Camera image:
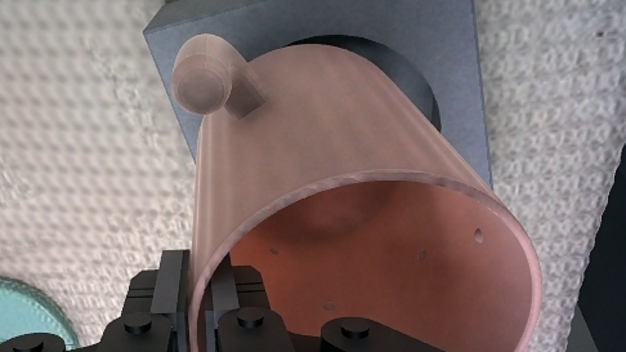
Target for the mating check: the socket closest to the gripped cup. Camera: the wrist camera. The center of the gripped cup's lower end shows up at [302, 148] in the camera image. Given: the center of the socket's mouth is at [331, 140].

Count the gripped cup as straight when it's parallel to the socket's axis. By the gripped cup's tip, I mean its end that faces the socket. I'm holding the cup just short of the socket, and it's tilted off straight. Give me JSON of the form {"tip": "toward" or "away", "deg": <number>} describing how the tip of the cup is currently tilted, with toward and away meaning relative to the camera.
{"tip": "away", "deg": 4}
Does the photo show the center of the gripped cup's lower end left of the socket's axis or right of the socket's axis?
Left
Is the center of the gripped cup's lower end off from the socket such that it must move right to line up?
Yes
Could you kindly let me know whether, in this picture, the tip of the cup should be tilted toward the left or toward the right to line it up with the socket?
The tip should be tilted toward the right.
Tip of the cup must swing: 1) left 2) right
2
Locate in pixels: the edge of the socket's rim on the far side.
[323, 226]
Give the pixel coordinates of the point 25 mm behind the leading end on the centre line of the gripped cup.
[314, 181]
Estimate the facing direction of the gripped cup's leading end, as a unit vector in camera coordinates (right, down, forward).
[-0.06, -0.53, 0.85]
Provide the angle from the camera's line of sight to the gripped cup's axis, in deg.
26
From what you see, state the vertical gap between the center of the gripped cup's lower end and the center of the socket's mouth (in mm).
8.9
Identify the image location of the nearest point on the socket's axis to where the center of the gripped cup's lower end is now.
[330, 152]
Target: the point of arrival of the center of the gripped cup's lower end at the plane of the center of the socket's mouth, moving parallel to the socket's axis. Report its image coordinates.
[304, 137]
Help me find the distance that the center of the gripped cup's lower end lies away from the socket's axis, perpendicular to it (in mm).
9.8
